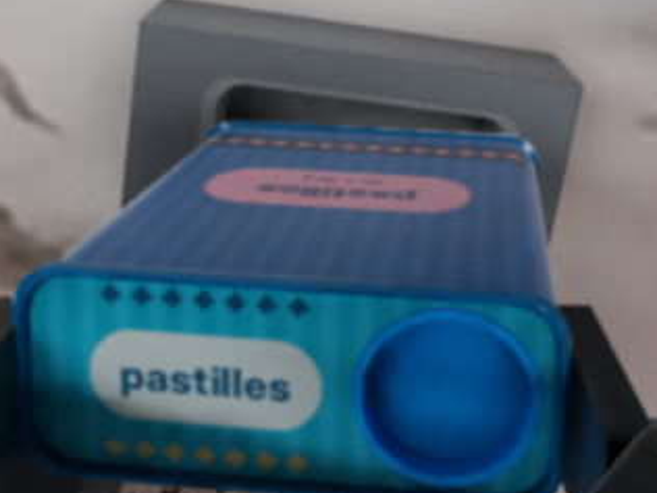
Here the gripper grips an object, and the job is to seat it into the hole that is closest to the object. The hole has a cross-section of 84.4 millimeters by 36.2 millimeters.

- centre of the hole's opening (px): (358, 160)
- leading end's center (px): (369, 193)
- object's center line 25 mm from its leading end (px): (353, 229)
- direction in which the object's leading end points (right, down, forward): [0.08, -0.16, 0.98]
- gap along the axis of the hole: 40 mm
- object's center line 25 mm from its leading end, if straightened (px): (372, 237)
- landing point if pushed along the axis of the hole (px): (364, 140)
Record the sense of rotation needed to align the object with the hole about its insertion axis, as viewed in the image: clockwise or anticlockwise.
clockwise
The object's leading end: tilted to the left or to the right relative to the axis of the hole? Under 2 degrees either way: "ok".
right
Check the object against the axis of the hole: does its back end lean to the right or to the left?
left
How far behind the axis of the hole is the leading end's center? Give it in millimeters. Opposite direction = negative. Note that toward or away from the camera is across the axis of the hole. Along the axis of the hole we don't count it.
-6
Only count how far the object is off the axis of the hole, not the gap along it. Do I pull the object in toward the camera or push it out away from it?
Push it out away from the camera, 6 mm.
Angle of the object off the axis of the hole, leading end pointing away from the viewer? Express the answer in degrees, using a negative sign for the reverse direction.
5
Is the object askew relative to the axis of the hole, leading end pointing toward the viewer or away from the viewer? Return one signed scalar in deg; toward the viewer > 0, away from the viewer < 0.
-5
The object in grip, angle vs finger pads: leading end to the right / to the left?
right
